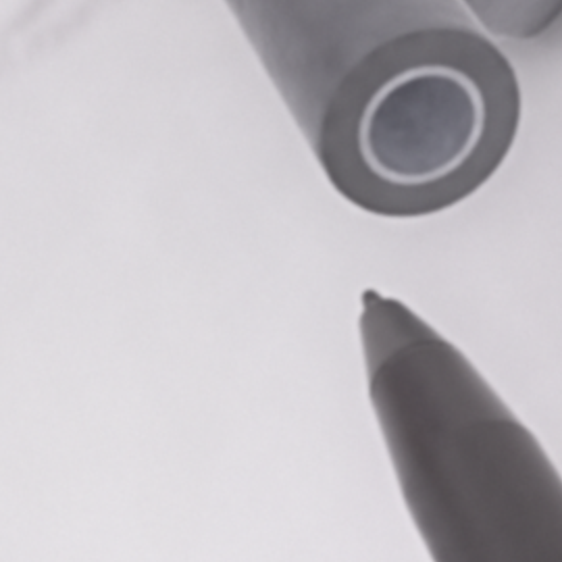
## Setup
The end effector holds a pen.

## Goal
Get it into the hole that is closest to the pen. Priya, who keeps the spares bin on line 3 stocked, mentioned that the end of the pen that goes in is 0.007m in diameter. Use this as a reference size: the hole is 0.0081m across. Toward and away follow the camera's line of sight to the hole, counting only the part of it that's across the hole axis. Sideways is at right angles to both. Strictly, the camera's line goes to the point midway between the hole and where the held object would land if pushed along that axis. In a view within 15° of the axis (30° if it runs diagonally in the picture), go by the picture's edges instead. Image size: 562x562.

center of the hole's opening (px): (422, 126)
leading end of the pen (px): (367, 293)
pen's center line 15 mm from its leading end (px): (438, 416)
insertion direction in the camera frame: [-0.36, -0.65, 0.67]
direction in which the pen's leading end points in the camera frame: [-0.34, -0.61, 0.71]
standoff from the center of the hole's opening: 0.0111 m
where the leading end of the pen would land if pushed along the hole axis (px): (319, 207)
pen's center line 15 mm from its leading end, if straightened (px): (442, 426)
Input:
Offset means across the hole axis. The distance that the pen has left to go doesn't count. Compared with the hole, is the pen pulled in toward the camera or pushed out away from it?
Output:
Pushed out
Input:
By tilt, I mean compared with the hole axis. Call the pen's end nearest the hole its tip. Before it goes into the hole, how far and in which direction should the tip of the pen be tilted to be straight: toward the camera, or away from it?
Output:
3° toward the camera
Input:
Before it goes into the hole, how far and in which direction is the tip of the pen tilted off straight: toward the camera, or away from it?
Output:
3° away from the camera
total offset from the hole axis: 0.0095 m
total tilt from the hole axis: 4°
